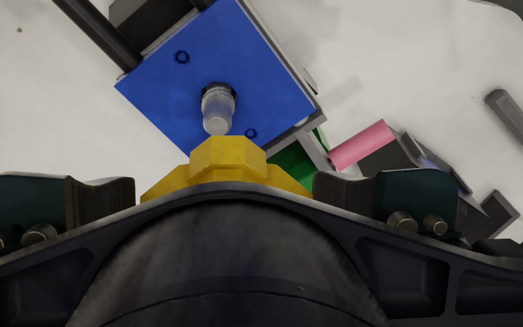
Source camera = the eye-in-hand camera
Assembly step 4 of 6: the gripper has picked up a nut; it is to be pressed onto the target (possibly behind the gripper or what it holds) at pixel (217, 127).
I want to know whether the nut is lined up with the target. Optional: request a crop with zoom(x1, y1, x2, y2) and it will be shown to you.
zoom(170, 90, 300, 220)
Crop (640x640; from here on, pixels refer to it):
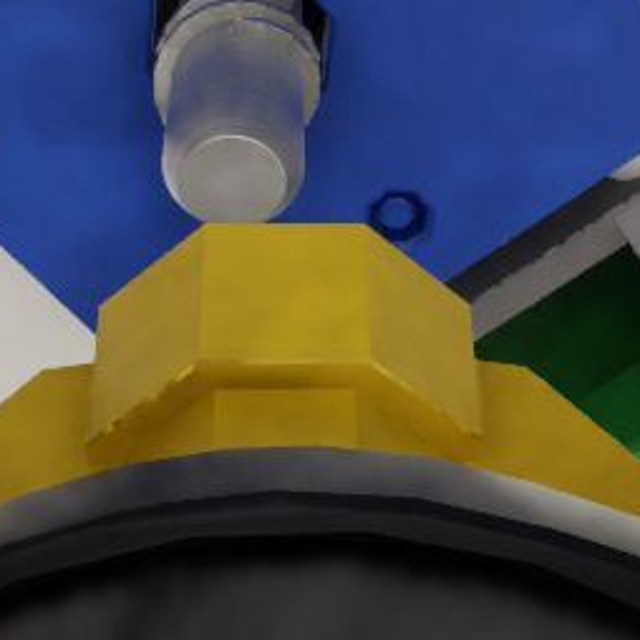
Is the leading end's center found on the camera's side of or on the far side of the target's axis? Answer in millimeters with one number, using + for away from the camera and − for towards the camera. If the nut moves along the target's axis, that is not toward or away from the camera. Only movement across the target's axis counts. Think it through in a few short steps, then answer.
Leading end at (286, 354), target at (233, 184)
Gap along the axis ≈ 37.0 mm
Pushed straight on, it lands at (286, 164)
Its miss has a component of 21.0 px towards the camera
Scale that way ≈ 7.87 px/mm
Offset = 21.0 / 7.87 = 2.7 mm
Answer: -2.7
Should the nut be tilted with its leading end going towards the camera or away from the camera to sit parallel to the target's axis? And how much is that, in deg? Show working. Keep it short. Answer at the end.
If it were straight, the nut would be seen about 35° from end-on
It's seen about 45° from end-on
Its tail end leans 45 - 35 = 10° away from the camera, so its leading end points towards the camera
Answer: 10° away
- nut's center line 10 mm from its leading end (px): (286, 431)
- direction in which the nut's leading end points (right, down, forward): [-0.06, -0.71, 0.71]
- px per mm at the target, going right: 9.1
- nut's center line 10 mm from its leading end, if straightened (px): (286, 417)
